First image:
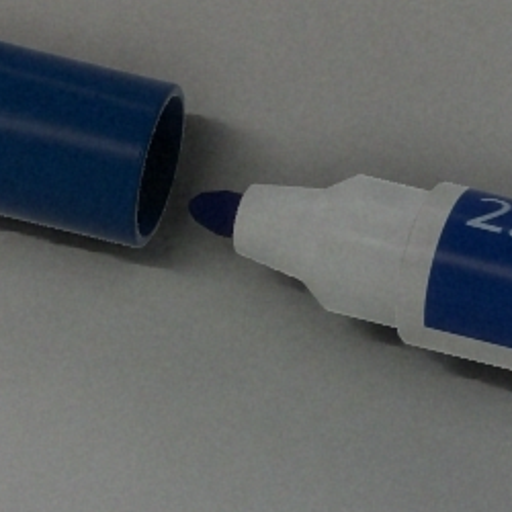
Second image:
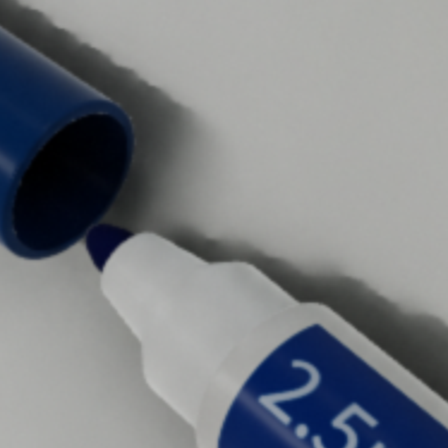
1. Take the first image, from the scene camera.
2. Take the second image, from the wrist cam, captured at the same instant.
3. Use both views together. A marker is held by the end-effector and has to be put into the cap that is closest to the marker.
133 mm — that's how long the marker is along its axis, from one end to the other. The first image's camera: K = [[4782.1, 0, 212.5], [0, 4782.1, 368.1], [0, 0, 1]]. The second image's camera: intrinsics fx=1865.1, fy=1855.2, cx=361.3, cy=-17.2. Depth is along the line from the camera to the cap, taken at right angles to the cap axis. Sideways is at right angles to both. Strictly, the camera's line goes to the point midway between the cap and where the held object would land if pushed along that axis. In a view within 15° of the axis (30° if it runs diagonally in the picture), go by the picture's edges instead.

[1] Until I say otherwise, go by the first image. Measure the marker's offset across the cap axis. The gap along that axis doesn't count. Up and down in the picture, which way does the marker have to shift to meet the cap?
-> Up
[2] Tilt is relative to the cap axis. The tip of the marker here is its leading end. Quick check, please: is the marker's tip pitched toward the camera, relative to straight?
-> No
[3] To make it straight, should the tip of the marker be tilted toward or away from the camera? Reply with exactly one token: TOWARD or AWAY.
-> TOWARD
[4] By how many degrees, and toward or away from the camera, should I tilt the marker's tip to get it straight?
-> 7 degrees, toward the camera.
